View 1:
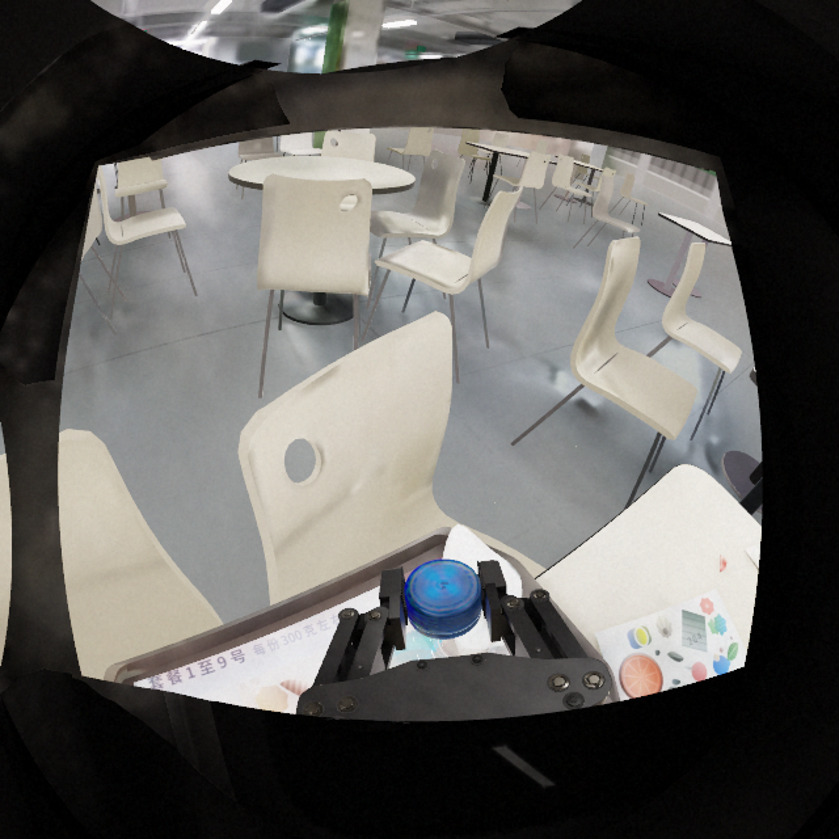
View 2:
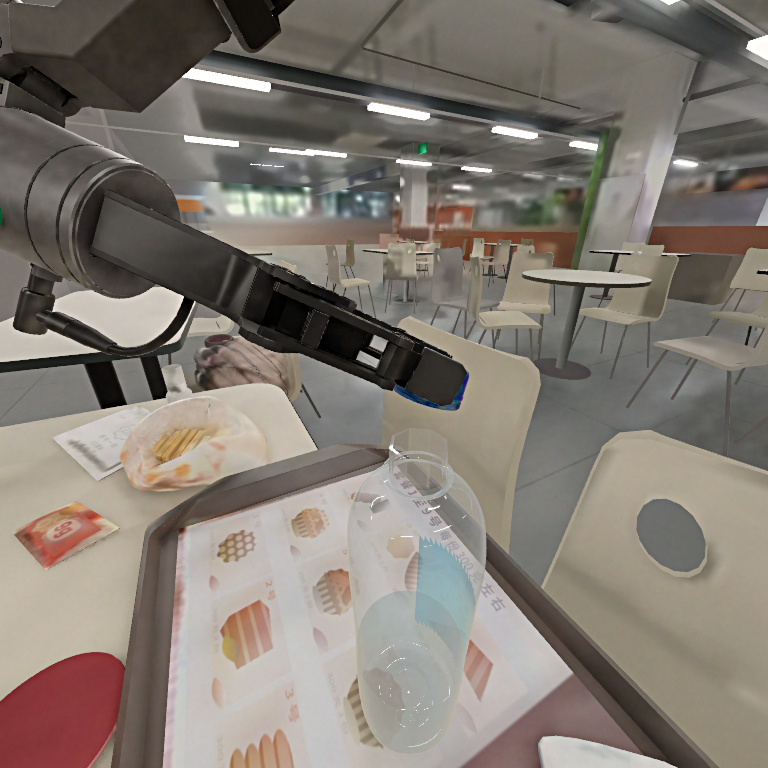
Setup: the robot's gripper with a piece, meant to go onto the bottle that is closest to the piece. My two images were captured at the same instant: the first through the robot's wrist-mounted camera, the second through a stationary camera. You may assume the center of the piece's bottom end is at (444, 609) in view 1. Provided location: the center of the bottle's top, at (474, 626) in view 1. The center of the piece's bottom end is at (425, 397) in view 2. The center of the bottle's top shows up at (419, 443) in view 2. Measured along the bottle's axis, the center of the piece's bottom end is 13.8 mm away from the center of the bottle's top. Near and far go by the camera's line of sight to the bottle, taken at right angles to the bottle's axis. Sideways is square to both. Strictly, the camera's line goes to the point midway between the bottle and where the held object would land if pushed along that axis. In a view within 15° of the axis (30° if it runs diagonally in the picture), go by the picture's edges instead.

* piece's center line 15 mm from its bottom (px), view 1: (442, 587)
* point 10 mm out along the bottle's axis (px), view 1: (480, 618)
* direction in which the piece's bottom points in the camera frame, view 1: [0.08, 0.88, 0.47]
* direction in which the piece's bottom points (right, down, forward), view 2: [-0.27, 0.94, 0.20]
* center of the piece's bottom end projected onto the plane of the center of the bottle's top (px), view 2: (424, 423)
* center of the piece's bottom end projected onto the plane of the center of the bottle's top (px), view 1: (437, 620)

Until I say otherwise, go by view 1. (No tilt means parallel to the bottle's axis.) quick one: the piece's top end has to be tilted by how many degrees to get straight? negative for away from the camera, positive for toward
+5°

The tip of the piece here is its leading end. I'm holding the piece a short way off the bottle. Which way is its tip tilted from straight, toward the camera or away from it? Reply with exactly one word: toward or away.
toward

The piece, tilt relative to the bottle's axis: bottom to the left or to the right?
right

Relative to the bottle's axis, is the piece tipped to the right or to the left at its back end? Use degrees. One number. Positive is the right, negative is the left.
-20
